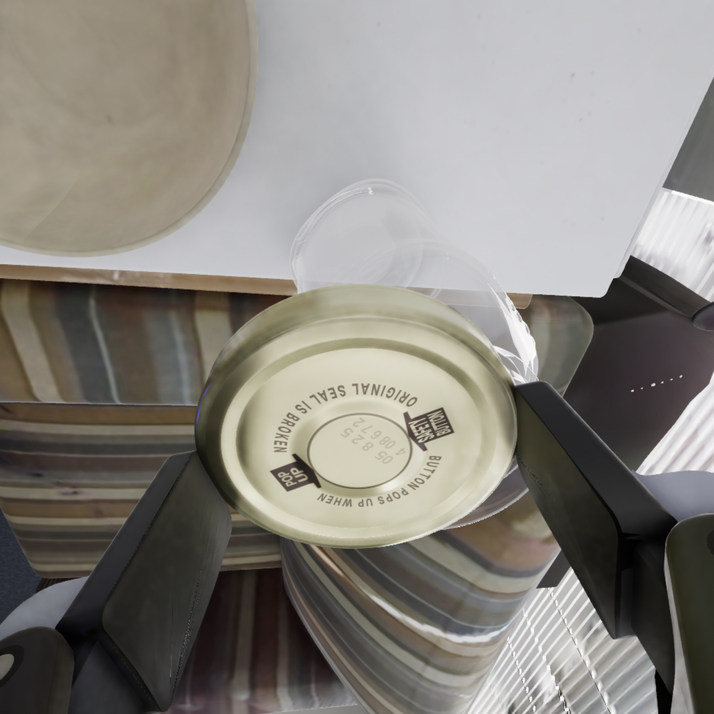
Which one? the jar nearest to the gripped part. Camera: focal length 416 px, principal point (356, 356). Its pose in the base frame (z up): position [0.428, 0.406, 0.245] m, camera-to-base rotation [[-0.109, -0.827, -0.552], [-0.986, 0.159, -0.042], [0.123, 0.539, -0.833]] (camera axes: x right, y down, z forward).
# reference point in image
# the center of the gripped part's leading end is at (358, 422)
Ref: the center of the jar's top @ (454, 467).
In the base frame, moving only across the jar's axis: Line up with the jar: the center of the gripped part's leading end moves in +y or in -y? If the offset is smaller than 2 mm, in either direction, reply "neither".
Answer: -y
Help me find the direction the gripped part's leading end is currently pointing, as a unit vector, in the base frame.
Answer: [-0.02, -0.09, -1.00]
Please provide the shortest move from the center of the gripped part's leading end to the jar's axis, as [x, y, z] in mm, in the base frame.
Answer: [-25.9, -24.1, 0.0]
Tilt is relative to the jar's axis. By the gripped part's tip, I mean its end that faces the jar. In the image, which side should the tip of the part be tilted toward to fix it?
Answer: Left
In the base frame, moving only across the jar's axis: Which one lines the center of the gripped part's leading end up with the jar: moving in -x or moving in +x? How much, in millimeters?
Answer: 25.9 mm -x
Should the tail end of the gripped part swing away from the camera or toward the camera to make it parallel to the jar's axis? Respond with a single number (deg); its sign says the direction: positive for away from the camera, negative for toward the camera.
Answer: +1.9
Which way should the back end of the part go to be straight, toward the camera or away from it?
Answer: Away from the camera, by 1.9°.
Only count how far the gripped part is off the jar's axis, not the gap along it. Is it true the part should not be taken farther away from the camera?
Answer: No
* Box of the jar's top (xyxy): [348, 382, 558, 533]
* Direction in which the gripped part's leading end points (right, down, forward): [-0.03, -0.54, 0.84]
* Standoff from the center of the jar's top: 4.5 mm
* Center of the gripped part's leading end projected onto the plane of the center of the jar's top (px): (355, 409)
